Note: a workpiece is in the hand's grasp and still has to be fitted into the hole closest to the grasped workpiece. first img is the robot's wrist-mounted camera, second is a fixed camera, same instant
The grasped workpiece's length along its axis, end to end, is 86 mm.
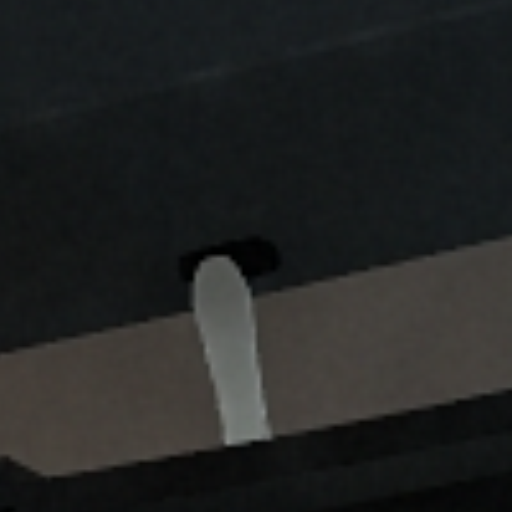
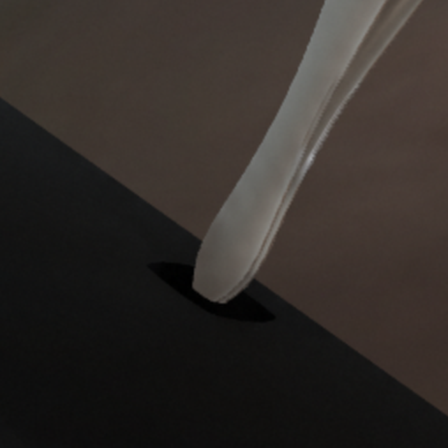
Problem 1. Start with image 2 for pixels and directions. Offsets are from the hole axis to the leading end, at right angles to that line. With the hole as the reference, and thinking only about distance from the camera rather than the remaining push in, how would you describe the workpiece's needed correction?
Further from the camera

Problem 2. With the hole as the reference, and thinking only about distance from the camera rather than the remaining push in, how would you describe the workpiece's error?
Closer to the camera than the target

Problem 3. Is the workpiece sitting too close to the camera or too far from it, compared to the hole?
Too close

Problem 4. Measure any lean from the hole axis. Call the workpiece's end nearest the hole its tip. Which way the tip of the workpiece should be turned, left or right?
It should be turned to the right.

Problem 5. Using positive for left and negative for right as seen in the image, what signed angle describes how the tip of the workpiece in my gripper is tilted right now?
2.9°

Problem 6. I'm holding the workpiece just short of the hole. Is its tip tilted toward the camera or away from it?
Toward the camera.
